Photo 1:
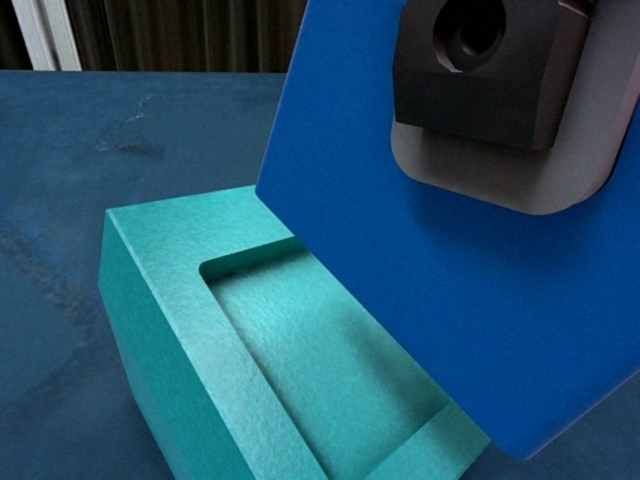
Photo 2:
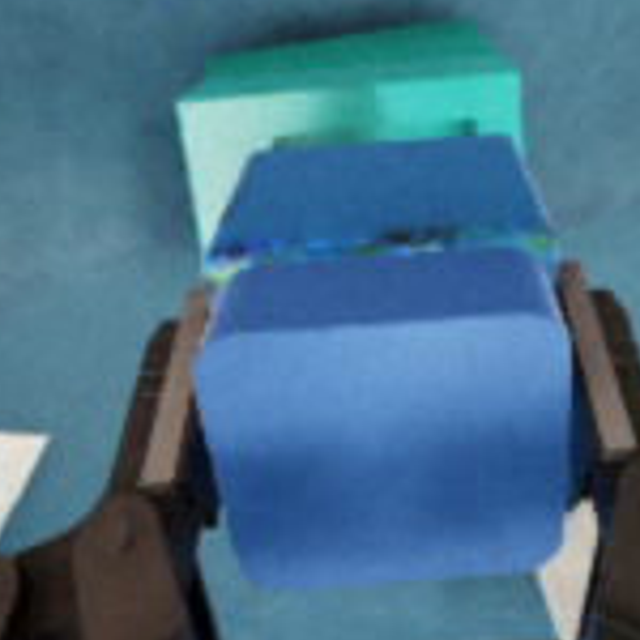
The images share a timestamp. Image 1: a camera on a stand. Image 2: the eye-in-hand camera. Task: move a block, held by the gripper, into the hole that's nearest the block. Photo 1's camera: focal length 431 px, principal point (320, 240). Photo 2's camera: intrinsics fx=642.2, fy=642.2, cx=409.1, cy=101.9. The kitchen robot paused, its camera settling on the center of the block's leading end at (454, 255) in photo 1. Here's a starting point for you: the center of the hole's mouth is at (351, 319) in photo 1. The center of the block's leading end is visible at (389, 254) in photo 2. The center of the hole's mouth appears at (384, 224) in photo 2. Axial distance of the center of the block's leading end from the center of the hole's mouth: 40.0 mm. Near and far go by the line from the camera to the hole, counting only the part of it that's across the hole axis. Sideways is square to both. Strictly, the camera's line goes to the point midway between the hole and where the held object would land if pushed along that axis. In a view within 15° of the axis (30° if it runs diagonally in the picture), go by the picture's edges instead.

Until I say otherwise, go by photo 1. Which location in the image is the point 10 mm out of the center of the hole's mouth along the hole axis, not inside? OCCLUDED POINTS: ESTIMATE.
(367, 299)
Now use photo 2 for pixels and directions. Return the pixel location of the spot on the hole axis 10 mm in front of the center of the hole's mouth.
(384, 238)
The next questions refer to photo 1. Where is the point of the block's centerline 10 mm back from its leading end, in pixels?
(478, 218)
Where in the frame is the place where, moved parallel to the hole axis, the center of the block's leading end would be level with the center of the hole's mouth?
(367, 348)
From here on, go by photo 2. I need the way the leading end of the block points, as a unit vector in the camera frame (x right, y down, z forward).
[-0.04, -0.37, 0.93]
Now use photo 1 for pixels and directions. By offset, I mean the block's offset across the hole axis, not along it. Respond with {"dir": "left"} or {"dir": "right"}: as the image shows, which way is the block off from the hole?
{"dir": "right"}
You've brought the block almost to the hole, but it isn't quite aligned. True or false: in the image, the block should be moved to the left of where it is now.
True
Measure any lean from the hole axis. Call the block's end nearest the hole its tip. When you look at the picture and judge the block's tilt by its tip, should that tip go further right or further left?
The tip should go further left.
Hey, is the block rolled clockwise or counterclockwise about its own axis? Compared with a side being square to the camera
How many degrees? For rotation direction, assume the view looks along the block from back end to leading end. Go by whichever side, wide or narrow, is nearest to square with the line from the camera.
clockwise, 17°
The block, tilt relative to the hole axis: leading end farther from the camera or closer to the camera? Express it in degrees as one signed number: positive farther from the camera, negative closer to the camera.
-3
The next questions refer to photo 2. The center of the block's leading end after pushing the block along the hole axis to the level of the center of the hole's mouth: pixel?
(387, 196)
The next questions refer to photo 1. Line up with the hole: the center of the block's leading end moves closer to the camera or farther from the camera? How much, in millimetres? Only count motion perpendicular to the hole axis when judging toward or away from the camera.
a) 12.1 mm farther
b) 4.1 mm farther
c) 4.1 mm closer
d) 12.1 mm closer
b
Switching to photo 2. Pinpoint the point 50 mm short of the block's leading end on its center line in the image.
(391, 414)
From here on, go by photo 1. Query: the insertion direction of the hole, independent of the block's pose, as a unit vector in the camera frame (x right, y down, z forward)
[-0.39, 0.66, 0.64]
